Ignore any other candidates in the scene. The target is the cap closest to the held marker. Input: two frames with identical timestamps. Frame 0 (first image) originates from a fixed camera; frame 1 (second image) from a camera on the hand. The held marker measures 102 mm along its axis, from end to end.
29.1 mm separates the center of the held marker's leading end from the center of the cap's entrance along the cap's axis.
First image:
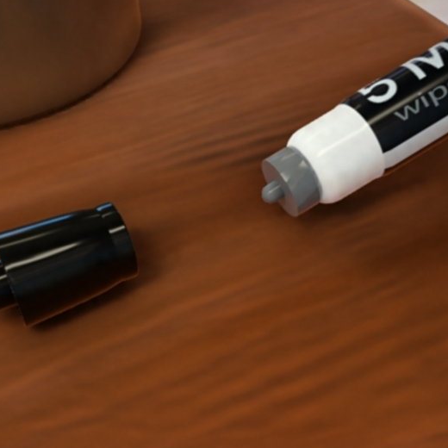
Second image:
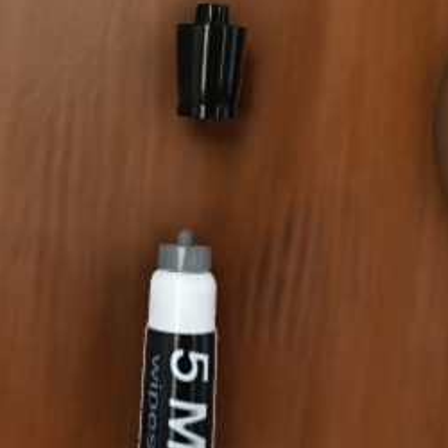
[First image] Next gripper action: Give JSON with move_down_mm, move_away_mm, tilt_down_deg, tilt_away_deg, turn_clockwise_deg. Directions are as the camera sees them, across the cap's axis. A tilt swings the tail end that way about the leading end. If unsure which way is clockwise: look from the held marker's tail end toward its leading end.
{"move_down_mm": -2.3, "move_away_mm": 2.3, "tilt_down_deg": 10, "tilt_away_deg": 9, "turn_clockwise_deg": 0}
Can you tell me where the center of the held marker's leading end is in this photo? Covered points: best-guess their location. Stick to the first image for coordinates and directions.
[262, 198]
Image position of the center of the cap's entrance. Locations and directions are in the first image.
[122, 238]
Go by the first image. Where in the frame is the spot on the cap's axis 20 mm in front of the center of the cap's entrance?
[215, 204]
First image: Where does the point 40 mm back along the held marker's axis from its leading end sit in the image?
[428, 99]
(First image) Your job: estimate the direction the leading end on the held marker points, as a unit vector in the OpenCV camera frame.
[-0.85, 0.51, -0.08]
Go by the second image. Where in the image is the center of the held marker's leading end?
[186, 229]
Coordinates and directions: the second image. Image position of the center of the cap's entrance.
[205, 116]
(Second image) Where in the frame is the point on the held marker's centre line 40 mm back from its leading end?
[178, 403]
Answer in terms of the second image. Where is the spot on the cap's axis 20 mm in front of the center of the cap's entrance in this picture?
[200, 195]
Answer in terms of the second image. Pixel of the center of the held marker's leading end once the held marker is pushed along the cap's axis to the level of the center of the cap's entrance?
[193, 116]
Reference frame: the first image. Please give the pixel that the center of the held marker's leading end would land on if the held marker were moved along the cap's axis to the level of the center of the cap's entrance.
[129, 249]
